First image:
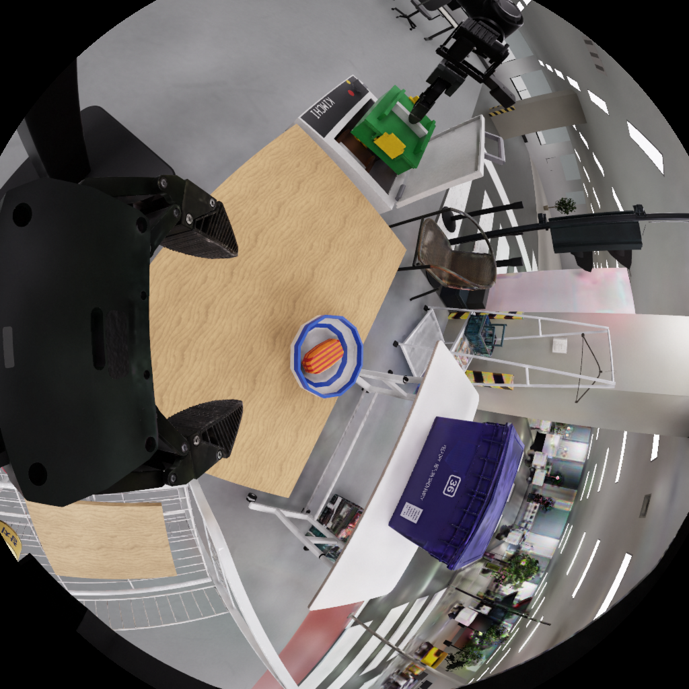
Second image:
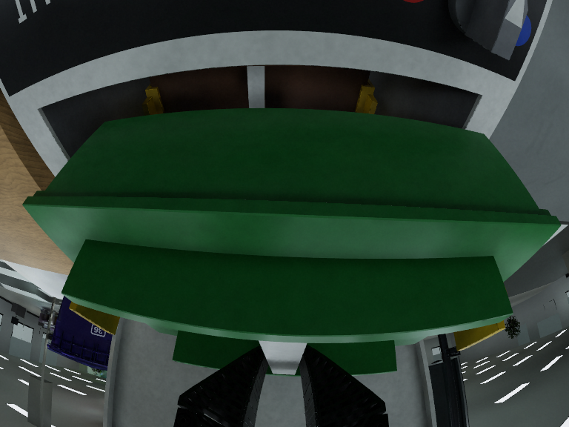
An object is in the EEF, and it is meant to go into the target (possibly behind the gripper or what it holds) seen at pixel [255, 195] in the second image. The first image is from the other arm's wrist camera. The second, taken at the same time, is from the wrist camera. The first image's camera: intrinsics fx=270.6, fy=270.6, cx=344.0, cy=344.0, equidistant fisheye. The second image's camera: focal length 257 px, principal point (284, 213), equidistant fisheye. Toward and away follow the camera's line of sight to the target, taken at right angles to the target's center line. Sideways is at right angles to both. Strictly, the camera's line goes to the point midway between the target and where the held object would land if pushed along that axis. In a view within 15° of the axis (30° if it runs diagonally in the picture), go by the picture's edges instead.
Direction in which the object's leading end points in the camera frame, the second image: [0.05, -0.75, 0.66]

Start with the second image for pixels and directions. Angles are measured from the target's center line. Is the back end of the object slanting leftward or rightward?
It slants leftward.

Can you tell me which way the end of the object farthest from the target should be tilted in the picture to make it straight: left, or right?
Right
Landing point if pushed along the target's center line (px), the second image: (289, 194)
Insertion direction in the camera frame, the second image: [-0.04, -0.81, 0.58]
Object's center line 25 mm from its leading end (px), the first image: (395, 128)
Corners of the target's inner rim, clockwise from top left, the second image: (37, 108), (483, 95), (388, 249), (140, 253)

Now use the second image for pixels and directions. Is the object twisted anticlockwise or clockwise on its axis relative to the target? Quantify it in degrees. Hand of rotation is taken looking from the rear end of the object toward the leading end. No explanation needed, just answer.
Anticlockwise, 1.5°

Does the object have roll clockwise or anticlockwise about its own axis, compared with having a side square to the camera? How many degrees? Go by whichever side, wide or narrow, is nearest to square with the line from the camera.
Anticlockwise, 0.7°
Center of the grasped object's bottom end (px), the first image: (388, 133)
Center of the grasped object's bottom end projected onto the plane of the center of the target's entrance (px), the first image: (381, 136)
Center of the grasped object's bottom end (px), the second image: (290, 221)
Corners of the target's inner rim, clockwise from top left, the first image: (370, 97), (411, 144), (388, 195), (333, 138)
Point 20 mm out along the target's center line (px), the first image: (385, 137)
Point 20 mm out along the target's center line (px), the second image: (254, 220)

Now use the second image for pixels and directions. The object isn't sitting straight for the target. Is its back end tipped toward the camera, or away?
Toward

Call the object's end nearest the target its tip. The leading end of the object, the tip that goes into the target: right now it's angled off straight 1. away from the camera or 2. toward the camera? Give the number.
1
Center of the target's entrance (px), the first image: (379, 140)
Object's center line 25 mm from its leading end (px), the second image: (289, 256)

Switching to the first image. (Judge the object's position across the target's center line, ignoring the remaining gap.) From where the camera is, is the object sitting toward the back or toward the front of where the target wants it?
back

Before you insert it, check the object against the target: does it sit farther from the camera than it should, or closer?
Farther
